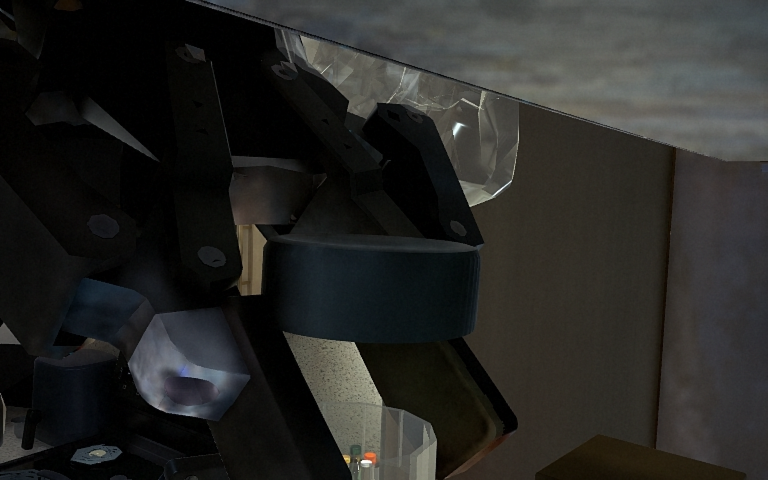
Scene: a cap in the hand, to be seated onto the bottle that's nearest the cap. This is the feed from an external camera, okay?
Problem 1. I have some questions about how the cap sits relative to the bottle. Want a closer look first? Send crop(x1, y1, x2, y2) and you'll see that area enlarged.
crop(190, 120, 550, 480)
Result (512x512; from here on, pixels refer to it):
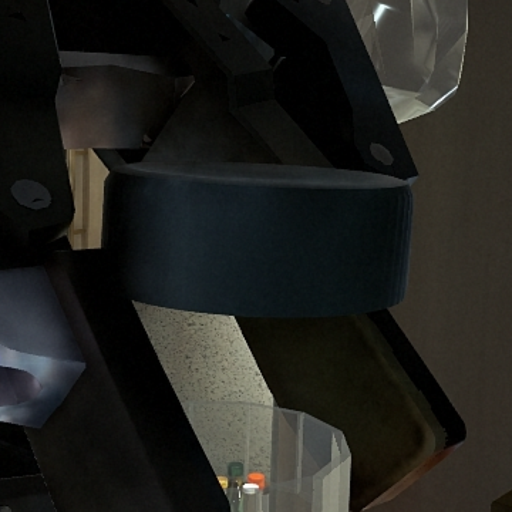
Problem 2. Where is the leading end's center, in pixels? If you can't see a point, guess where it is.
(253, 285)
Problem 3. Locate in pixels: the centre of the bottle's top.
(220, 440)
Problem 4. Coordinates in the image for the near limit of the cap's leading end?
(254, 320)
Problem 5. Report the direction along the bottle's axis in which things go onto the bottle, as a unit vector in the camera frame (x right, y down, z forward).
[-0.04, 1.00, 0.08]
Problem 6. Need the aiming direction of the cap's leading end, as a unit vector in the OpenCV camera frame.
[-0.05, 1.00, 0.07]
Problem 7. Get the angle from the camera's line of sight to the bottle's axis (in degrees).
70
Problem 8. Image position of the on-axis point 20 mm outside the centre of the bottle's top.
(225, 295)
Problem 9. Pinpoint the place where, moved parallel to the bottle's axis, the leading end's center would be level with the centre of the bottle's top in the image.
(247, 439)
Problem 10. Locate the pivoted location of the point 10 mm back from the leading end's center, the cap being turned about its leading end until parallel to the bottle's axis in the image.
(256, 211)
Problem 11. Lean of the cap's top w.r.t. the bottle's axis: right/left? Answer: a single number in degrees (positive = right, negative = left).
1
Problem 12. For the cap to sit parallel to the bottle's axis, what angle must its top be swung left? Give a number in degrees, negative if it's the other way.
1
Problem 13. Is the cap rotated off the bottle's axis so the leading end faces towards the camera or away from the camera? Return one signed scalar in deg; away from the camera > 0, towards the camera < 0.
0
